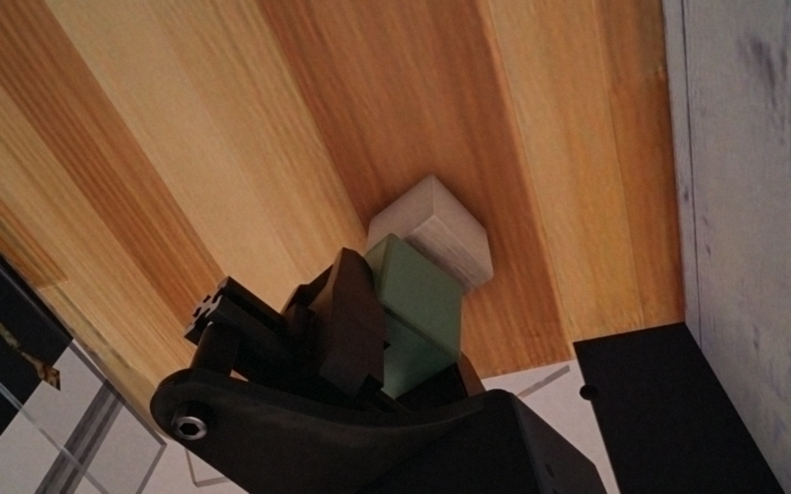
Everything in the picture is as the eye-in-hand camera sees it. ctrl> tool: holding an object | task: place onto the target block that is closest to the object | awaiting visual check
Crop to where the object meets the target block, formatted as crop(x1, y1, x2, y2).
crop(190, 90, 580, 480)
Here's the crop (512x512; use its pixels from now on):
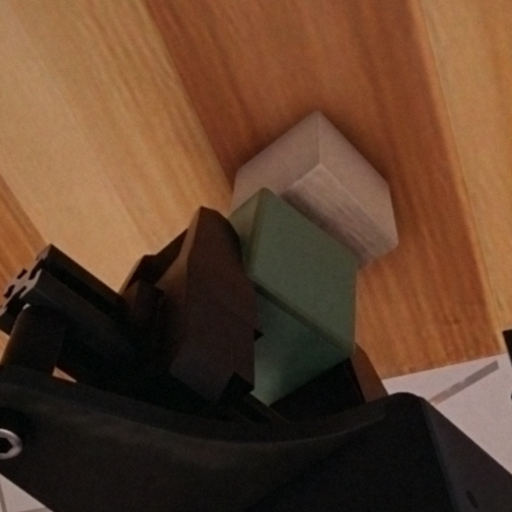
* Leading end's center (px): x=269, y=255
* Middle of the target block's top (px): x=313, y=239
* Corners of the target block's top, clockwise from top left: x=225, y=232, x=320, y=163, x=401, y=246, x=307, y=305
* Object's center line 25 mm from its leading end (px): x=255, y=337
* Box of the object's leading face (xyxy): [180, 182, 360, 317]
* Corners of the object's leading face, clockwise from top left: x=180, y=253, x=264, y=182, x=360, y=256, x=272, y=317
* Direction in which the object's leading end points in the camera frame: [0.11, -0.62, 0.78]
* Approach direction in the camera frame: [0.04, -0.56, 0.83]
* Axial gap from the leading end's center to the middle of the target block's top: 8.7 mm
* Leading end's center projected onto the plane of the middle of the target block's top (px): x=270, y=232
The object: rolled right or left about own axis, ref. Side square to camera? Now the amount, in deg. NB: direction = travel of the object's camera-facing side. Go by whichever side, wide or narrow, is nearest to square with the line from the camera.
Right, 34 degrees
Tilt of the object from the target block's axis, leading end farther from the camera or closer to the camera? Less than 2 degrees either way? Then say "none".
Closer
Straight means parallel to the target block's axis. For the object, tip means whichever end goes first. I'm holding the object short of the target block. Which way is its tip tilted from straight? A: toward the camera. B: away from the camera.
A
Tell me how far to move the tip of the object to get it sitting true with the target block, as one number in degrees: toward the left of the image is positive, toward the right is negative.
4°
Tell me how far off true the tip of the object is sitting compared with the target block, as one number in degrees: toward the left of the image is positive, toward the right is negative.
-4°
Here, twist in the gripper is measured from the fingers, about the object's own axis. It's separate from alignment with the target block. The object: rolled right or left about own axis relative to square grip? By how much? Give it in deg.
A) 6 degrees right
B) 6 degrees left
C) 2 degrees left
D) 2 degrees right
B
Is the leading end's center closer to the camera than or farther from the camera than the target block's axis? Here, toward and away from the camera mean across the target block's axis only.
Closer
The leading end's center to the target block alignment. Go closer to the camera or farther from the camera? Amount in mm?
Farther, 1.7 mm
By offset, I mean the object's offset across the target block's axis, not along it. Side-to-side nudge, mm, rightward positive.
10.3 mm
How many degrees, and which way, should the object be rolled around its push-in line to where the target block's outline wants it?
6° clockwise.
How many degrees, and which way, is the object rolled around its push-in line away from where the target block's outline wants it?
6° counterclockwise.
